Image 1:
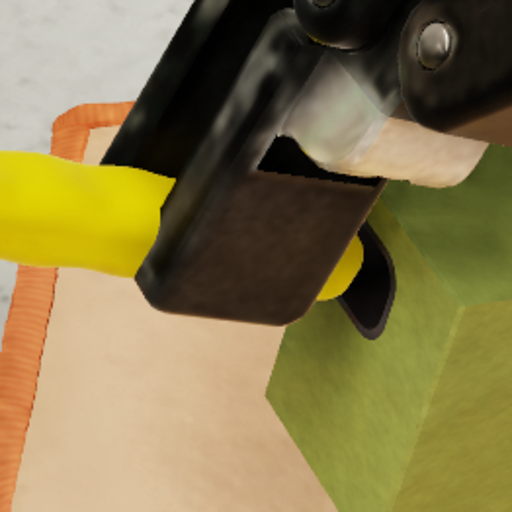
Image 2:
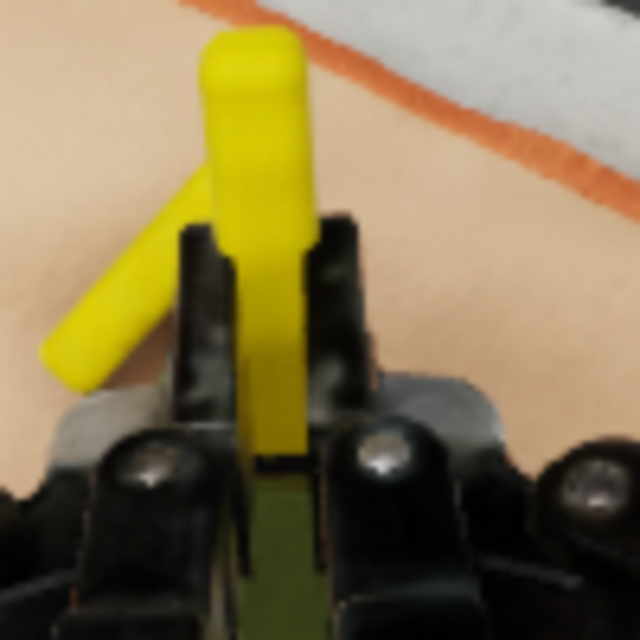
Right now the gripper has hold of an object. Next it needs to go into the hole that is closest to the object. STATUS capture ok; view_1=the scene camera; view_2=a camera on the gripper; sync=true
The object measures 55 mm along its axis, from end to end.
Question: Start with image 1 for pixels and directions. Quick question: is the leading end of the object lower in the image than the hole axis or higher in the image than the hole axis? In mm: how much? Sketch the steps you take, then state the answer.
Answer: Leading end at (343, 253), hole at (362, 275)
Gap along the axis ≈ 3.7 mm
Pushed straight in, it lands at (370, 249)
Its miss has a component of 24.4 px toward the top of the picture
Scale that way ≈ 8.35 px/mm
Offset = 24.4 / 8.35 = 2.9 mm
Answer: 2.9 mm higher
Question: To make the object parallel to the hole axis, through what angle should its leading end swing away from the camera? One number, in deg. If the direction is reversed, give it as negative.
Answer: -11
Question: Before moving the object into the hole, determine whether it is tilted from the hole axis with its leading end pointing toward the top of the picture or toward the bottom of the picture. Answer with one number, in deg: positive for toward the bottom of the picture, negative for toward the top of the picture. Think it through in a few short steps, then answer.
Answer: Leading end at (343, 253)
30 mm back along its center line: (137, 223)
If it were straight, that would be at (112, 284)
The difference has a component of 56.9 px toward the top of the picture
At about 8.96 px/mm, that's 56.9 / 8.96 = 6.4 mm
Its rear end leans asin(6.4 / 30) = 12° that way, so its leading end points toward the bottom of the picture
Answer: +12
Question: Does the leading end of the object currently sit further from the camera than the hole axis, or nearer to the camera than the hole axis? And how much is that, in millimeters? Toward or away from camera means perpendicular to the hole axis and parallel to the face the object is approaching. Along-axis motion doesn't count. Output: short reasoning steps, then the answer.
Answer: Image 1: leading end at (343, 253), hole at (362, 275)
Image 2: leading end at (284, 441), hole at (287, 453)
Let g be the gap along the axis, d the offset away from image 1's camera, and s the offset downward in image 1
s ≈ -2.9 mm
In image 1 it looks 1.8 mm out along the axis: 0.87 g + 0.5 d = 1.8
In image 2 it looks -0.2 mm across the axis (right is positive): 0.74 d - 0.67 s = -0.2
Solving: g = 3.7 mm, d = -2.9 mm
Answer: 2.9 mm nearer
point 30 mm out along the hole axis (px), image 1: (134, 307)
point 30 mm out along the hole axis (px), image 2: (269, 227)
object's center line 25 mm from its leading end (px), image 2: (270, 277)
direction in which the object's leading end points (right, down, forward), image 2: [0.10, 0.77, 0.64]
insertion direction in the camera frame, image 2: [0.10, 0.92, 0.39]
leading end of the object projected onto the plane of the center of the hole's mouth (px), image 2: (286, 468)
